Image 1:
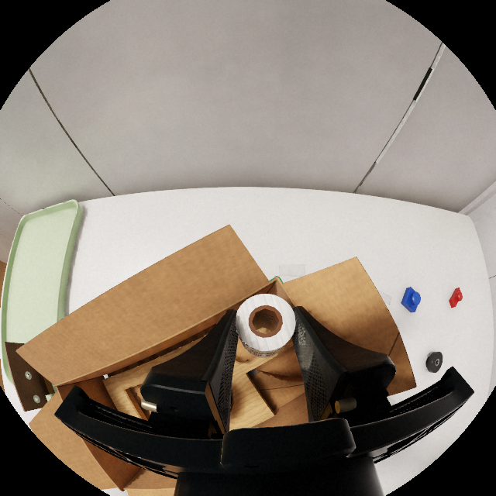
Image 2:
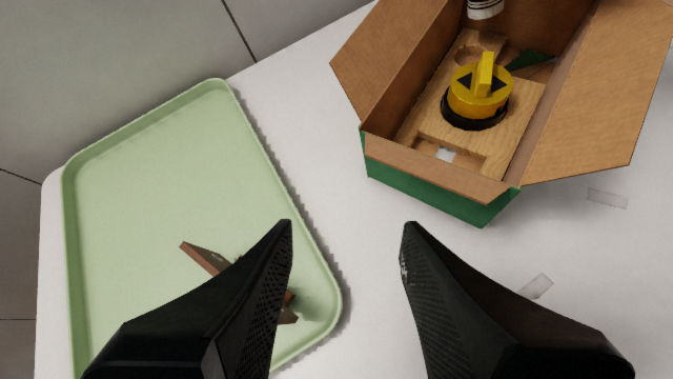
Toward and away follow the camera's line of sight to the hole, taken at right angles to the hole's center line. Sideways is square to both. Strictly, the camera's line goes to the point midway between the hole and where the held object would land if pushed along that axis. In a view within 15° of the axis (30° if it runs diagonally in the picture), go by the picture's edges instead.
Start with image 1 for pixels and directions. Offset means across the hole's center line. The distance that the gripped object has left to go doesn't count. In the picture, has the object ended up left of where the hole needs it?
No
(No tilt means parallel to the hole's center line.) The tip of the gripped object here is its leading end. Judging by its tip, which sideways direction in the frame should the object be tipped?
Left
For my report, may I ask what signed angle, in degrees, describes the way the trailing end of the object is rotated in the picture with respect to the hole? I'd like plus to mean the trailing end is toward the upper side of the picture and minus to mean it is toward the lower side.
+16°
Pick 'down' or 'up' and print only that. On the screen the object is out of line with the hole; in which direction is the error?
up
